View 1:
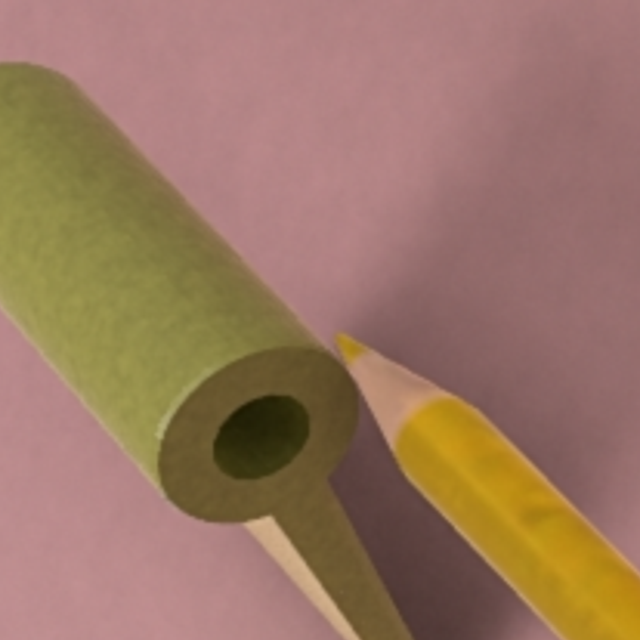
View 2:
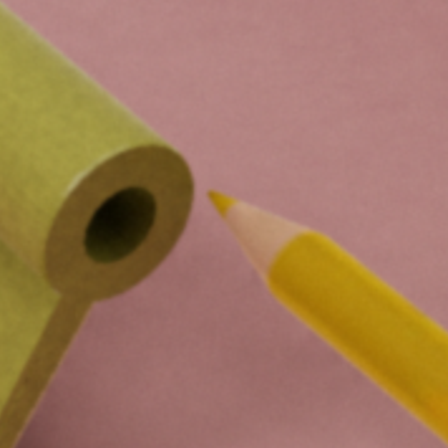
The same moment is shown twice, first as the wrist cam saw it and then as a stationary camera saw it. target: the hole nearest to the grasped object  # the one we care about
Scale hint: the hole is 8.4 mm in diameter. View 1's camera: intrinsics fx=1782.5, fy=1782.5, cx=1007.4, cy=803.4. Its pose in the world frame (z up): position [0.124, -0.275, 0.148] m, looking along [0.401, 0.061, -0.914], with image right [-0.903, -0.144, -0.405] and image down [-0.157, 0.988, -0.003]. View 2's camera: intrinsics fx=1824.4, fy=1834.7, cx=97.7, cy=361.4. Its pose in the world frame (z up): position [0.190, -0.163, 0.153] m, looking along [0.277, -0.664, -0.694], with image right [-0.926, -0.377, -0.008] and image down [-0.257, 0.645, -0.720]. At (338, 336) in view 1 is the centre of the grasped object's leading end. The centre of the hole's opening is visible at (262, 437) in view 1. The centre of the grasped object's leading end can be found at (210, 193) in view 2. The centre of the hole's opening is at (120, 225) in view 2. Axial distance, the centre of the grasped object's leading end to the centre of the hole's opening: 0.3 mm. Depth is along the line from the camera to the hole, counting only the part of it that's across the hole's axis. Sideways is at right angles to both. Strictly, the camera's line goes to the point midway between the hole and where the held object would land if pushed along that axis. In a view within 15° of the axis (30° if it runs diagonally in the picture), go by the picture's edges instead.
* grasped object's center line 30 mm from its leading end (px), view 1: (569, 573)
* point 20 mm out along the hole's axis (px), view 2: (251, 345)
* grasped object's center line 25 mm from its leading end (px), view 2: (383, 335)
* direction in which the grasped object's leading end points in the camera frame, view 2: [-0.58, -0.56, 0.59]
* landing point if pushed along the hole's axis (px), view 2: (208, 191)
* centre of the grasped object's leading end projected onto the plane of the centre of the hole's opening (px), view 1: (336, 334)
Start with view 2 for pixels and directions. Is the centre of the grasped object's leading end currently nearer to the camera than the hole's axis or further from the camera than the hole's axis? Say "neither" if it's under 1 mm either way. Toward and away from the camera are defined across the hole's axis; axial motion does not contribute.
further
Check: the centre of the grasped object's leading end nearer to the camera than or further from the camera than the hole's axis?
further
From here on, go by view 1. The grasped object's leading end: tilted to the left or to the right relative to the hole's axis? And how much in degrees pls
0 degrees
